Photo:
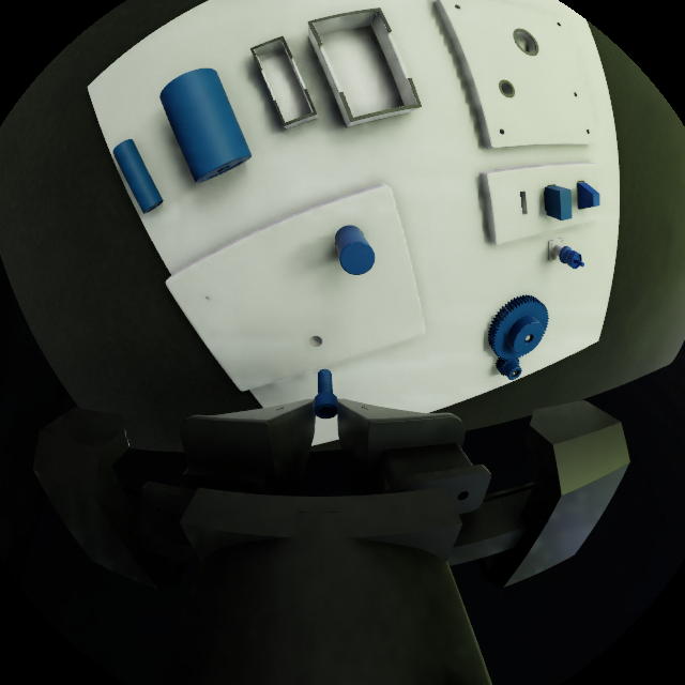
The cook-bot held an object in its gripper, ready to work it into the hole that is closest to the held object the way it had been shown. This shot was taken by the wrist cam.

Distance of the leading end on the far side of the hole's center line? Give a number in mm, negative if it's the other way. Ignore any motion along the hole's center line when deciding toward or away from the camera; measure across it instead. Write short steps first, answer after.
Leading end at (324, 374), hole at (315, 341)
Gap along the axis ≈ 34.7 mm
Pushed straight in, it lands at (323, 339)
Its miss has a component of 1.6 px closer to the camera
Scale that way ≈ 1.2 px/mm
Offset = 1.6 / 1.2 = 1.3 mm
=> -1.3
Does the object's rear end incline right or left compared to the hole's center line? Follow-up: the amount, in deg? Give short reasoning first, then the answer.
Leading end at (324, 374)
20 mm back along its center line: (325, 399)
If it were straight, that would be at (326, 399)
The difference has a component of 0.3 px left
At about 1.9 px/mm, that's 0.3 / 1.9 = 0.2 mm
Its rear end leans asin(0.2 / 20) = 1° that way, so its leading end points right
=> Left, 1 degree
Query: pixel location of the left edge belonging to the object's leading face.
(317, 374)
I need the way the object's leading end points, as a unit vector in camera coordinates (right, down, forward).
[-0.07, -0.59, 0.81]
